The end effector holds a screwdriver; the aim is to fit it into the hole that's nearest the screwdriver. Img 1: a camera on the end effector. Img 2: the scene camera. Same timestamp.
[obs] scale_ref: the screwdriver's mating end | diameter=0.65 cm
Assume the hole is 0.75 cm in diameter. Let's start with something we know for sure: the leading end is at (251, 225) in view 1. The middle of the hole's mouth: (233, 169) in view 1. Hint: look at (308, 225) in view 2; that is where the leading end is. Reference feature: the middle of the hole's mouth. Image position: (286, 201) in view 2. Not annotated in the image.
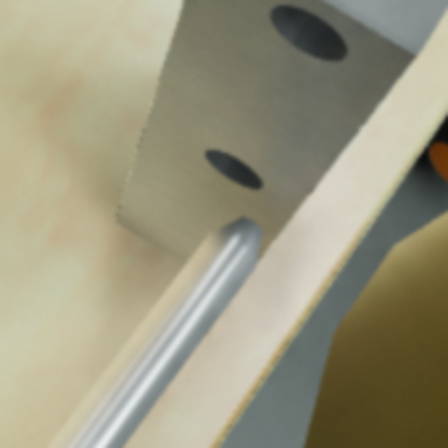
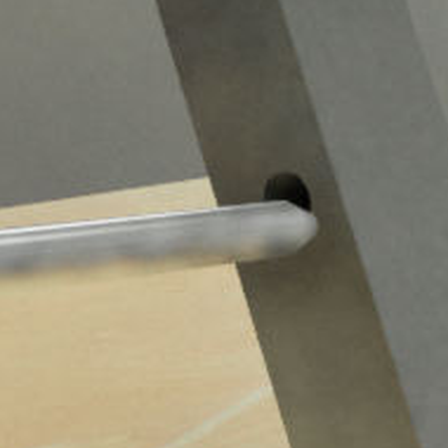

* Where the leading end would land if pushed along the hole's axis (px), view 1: (266, 202)

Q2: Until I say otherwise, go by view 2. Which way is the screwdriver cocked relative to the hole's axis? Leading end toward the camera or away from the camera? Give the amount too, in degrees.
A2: Toward, 5.0°
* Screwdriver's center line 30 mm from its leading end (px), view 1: (95, 433)

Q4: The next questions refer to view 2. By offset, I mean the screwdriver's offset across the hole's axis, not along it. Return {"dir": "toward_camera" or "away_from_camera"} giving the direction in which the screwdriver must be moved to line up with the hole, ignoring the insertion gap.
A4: {"dir": "away_from_camera"}

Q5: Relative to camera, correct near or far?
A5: Far
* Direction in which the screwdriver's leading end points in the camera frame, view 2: [0.68, -0.03, 0.73]
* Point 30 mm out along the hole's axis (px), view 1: (90, 393)
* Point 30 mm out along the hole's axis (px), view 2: (98, 238)
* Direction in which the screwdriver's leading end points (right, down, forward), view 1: [0.60, -0.73, 0.32]
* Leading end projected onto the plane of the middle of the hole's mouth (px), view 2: (326, 221)

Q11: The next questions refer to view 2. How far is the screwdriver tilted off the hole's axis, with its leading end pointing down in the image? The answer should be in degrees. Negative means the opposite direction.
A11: 4.3

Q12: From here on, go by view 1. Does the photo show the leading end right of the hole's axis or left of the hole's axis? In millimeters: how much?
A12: Right, 5 mm

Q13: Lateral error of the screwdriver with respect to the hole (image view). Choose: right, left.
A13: Right
